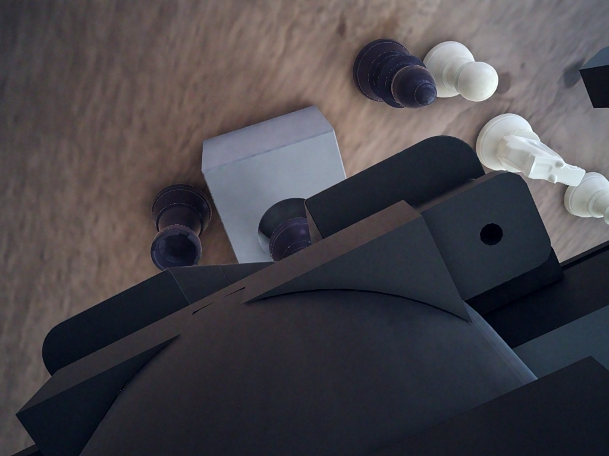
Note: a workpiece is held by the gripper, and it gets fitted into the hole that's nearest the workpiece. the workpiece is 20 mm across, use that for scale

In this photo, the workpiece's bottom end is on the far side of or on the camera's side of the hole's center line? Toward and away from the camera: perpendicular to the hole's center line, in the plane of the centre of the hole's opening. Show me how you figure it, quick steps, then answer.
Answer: Leading end at (299, 245), hole at (294, 231)
Gap along the axis ≈ 3.1 mm
Pushed straight in, it lands at (297, 241)
Its miss has a component of 10.5 px away from the camera
Scale that way ≈ 2.65 px/mm
Offset = 10.5 / 2.65 = 4.0 mm
=> far side

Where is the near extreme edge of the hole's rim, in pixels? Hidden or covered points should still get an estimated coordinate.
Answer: (283, 199)

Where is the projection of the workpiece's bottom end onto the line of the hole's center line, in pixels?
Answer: (295, 235)
